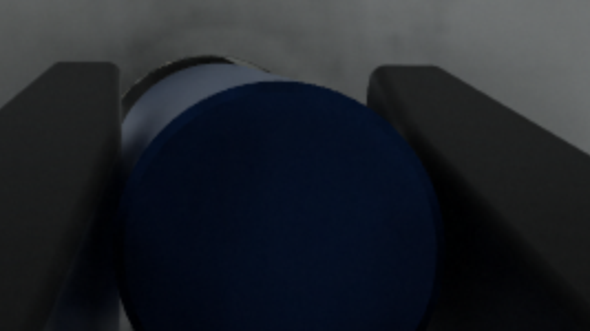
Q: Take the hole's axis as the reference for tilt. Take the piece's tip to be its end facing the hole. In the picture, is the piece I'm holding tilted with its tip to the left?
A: No
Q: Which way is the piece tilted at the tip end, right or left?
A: Right
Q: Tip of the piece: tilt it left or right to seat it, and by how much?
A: Left by 7°
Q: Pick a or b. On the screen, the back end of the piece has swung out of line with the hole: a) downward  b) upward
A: b
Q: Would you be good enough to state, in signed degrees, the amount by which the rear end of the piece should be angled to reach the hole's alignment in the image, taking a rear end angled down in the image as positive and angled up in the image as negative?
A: +2°
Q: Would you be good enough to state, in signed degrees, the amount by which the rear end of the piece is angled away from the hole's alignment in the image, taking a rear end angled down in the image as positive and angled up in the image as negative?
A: -2°
